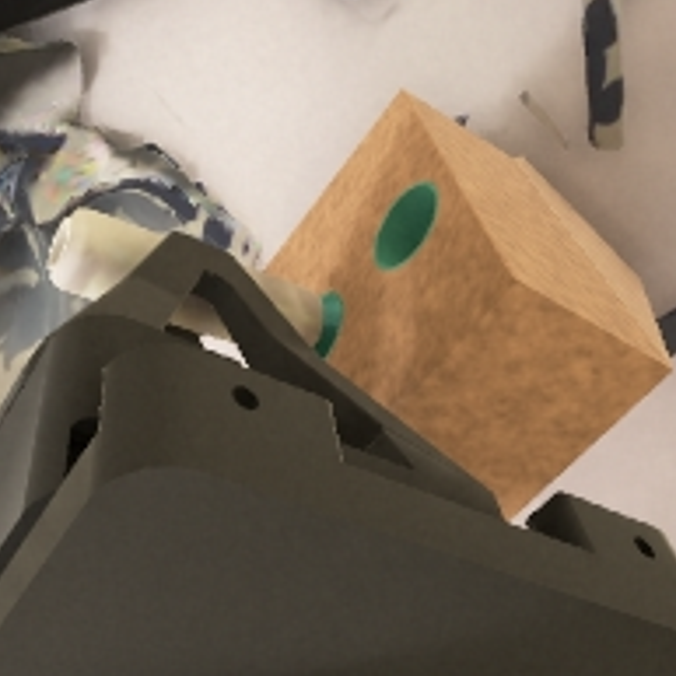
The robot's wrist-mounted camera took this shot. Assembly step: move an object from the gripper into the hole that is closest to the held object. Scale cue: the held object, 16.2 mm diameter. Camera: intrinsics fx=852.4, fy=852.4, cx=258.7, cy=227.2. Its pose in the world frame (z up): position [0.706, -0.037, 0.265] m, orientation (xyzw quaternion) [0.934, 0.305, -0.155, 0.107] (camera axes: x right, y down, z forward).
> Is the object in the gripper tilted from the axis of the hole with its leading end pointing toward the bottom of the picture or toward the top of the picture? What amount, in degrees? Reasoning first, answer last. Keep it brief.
Leading end at (308, 328)
50 mm back along its center line: (98, 256)
If it were straight, that would be at (104, 227)
The difference has a component of 28.9 px toward the bottom of the picture
At about 5.11 px/mm, that's 28.9 / 5.11 = 5.7 mm
Its tail end leans asin(5.7 / 50) = 7° that way, so its leading end points toward the top of the picture
So: Up, 7 deg
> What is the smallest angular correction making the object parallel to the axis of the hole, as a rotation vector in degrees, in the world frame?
[-2, -8, -3]
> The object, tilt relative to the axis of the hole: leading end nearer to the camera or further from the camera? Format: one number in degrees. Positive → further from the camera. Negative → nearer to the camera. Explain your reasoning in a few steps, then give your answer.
If it were straight, the object would be seen about 65° from end-on
It's seen about 59° from end-on
Its tail end leans 65 - 59 = 6° nearer to the camera, so its leading end points further from the camera
So: 6
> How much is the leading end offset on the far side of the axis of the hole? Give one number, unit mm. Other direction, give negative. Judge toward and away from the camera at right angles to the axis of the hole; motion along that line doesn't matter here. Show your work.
Leading end at (308, 328), hole at (315, 334)
Gap along the axis ≈ 3.2 mm
Pushed straight in, it lands at (320, 334)
Its miss has a component of 4.2 px nearer to the camera
Scale that way ≈ 1.99 px/mm
Offset = 4.2 / 1.99 = 2.1 mm
So: -2.1
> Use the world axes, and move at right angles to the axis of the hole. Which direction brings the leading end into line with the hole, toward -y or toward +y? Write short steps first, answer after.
Move toward the bottom of the picture ≈ 0.5 mm, along [0.22, -0.92, 0.33]
Move further from the camera ≈ 2.1 mm, along [-0.51, -0.39, -0.77]
y: 0.5 × -0.92 + 2.1 × -0.39 = -1.3 mm
So: -y
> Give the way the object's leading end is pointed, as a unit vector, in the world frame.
[0.74, 0.06, -0.67]
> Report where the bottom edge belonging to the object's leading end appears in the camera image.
(297, 359)
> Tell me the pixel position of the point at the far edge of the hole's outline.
(299, 326)
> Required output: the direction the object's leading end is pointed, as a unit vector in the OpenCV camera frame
[0.84, 0.33, 0.44]
